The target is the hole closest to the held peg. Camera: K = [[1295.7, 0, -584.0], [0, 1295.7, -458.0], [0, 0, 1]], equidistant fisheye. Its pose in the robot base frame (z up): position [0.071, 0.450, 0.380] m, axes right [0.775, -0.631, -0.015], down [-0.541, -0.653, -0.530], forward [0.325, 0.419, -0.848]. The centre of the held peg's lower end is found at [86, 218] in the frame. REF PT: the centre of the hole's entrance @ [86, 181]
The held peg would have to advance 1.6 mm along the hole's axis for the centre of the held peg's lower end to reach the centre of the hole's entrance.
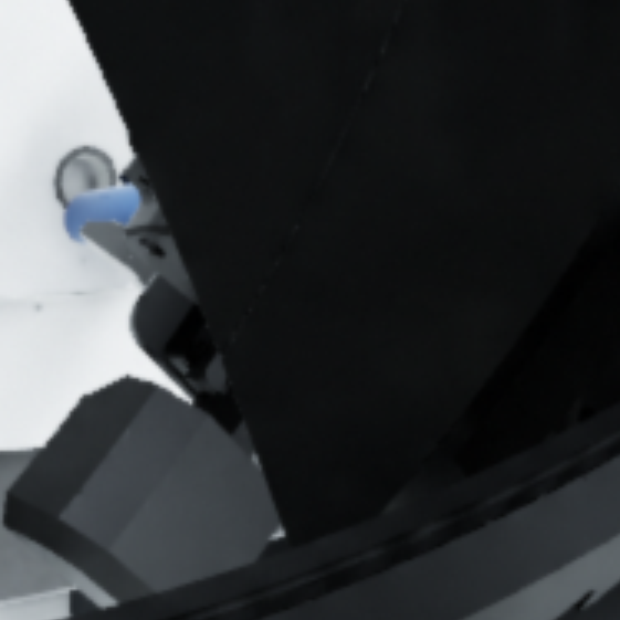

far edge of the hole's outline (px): [110, 176]
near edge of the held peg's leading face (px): [62, 223]
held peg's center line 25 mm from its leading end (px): [126, 212]
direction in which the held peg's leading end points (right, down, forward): [0.03, 0.52, 0.85]
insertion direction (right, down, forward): [0.01, 0.53, 0.85]
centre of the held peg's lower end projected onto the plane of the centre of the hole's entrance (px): [84, 218]
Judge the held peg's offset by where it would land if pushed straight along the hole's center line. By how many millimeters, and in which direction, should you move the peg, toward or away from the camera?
2.0 mm away from the camera
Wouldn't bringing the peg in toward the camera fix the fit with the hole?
No
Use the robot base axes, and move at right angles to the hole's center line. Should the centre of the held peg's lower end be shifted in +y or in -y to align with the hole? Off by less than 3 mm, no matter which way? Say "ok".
+y
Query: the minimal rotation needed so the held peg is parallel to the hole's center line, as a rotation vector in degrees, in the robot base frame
[0, 1, 0]
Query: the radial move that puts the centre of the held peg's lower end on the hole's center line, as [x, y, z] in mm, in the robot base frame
[8.5, 7.4, 0.0]
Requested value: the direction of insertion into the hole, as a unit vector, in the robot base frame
[0.00, 0.00, -1.00]
